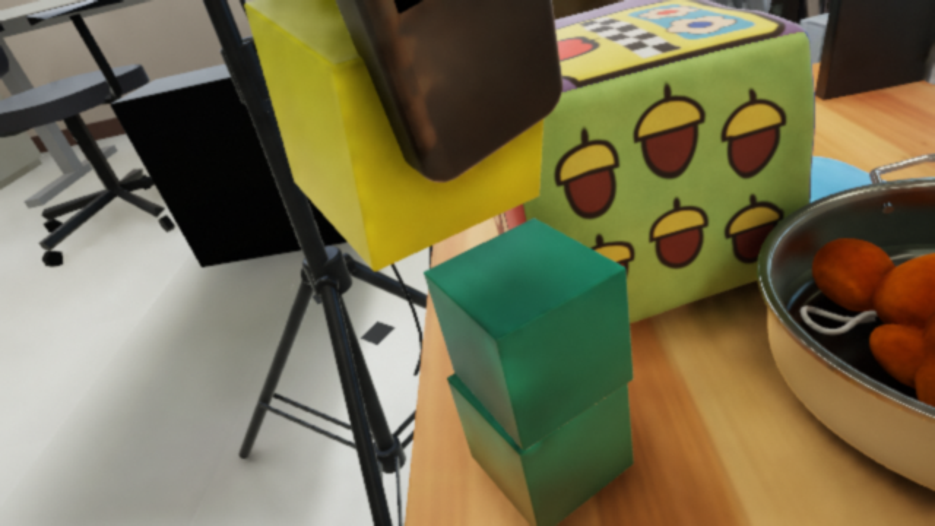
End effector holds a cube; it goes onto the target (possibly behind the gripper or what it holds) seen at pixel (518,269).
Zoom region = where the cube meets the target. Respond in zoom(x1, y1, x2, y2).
zoom(200, 6, 720, 526)
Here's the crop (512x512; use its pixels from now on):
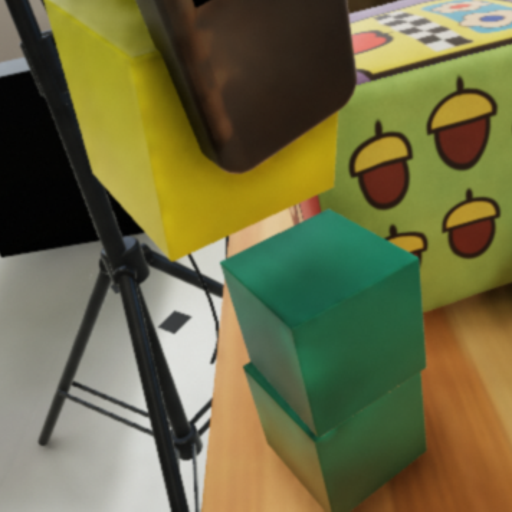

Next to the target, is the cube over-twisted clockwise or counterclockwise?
counterclockwise

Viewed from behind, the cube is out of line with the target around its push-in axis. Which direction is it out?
Counterclockwise

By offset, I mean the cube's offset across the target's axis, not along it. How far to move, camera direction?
6.9 mm away from the camera.

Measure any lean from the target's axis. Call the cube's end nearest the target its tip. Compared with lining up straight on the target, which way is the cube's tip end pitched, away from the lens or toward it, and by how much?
Away from the lens, 9°

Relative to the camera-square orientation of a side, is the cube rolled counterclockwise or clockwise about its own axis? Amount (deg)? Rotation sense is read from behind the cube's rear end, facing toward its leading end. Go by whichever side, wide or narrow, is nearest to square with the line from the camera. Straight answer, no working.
counterclockwise, 27°

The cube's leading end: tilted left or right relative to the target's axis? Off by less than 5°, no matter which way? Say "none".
left

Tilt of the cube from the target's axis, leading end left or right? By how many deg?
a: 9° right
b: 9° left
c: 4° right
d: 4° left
b

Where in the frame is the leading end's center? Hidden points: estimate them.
(209, 179)

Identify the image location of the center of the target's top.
(313, 259)

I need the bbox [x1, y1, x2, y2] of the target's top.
[217, 206, 421, 329]

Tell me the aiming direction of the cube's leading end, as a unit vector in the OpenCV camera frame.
[0.04, 0.75, 0.66]

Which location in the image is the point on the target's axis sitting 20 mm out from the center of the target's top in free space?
(295, 168)

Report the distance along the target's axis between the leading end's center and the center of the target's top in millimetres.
24.8 mm

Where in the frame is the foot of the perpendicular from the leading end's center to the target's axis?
(290, 143)

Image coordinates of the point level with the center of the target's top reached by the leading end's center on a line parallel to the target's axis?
(243, 296)
